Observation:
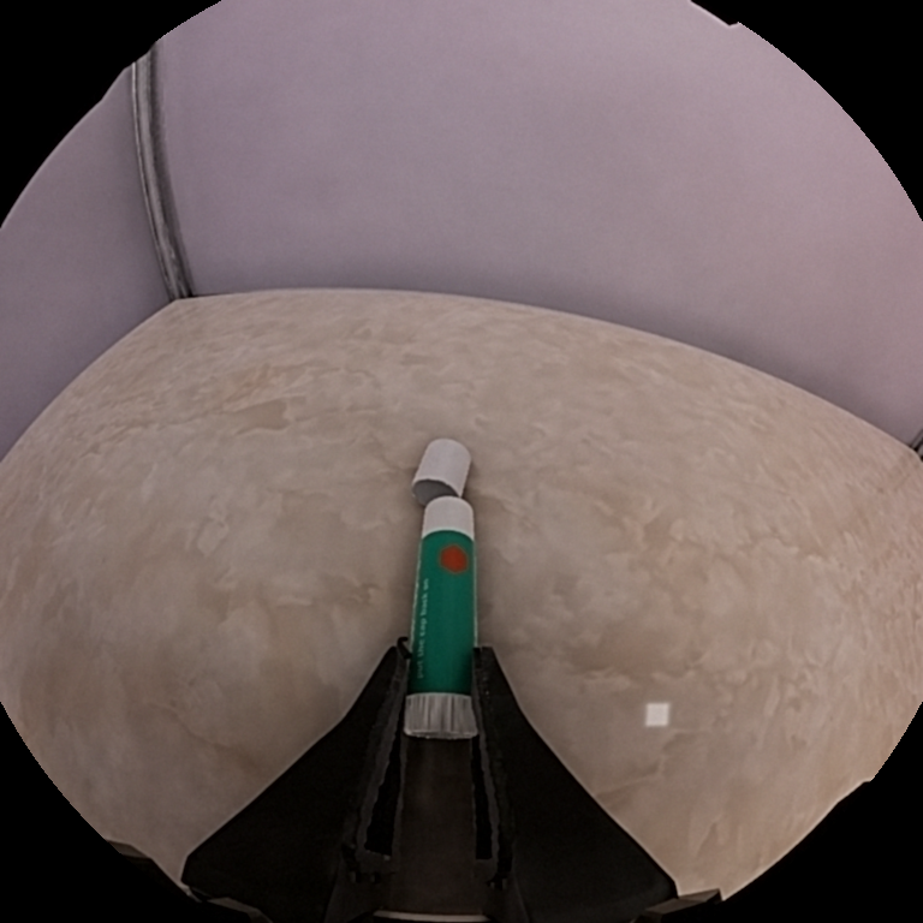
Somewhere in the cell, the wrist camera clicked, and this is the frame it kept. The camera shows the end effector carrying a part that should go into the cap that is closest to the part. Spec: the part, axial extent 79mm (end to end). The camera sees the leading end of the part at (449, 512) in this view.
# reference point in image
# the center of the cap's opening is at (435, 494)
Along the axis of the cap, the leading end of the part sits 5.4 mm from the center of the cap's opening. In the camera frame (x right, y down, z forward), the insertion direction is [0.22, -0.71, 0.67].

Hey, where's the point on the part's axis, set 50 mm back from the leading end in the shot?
(443, 638)
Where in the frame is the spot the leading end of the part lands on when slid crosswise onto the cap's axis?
(431, 506)
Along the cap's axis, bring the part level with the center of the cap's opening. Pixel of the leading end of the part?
(452, 501)
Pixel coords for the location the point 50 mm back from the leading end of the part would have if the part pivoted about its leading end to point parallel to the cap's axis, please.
(410, 639)
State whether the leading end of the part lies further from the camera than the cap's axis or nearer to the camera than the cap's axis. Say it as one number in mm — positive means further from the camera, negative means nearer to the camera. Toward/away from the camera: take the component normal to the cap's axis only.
0.6
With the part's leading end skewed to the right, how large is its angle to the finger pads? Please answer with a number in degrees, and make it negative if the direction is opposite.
0
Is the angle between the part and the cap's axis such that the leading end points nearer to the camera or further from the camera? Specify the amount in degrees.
Further, 9°
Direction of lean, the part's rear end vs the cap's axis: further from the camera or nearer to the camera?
Nearer
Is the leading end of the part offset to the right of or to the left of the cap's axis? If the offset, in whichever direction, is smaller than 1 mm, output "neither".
Right
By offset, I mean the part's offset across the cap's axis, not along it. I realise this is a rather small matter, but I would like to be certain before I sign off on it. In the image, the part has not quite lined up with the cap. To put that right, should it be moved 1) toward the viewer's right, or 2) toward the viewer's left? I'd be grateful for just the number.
2
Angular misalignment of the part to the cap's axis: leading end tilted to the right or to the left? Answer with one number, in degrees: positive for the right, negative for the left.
-10
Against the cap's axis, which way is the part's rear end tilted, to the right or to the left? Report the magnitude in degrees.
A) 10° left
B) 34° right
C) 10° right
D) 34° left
C
